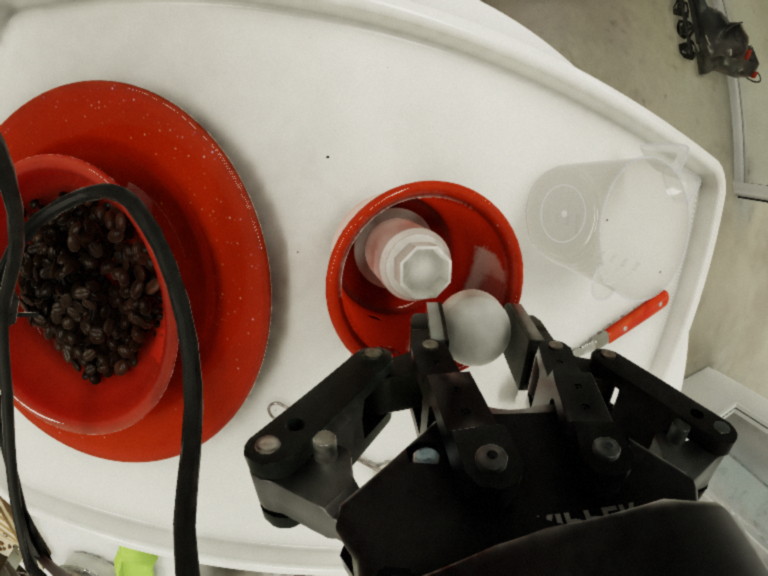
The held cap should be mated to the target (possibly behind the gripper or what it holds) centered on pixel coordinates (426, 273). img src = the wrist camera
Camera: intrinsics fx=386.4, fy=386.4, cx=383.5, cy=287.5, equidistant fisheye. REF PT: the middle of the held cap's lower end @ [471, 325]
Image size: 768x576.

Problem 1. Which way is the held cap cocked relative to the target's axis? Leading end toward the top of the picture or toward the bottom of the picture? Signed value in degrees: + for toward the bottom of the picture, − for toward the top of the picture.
9
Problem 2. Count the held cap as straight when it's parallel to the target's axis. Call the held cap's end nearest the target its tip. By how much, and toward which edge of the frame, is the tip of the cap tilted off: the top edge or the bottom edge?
9° toward the bottom edge
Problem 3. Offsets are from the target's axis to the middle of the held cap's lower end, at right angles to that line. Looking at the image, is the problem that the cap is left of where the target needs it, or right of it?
It's right of it.
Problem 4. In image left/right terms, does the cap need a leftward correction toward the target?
Yes
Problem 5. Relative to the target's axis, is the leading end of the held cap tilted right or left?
Right
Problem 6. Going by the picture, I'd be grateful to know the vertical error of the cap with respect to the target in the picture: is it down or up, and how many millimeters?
Down, 20 mm
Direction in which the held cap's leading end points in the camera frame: [0.05, -0.11, 0.99]
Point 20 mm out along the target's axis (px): [441, 284]
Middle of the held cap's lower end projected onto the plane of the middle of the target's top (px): [456, 312]
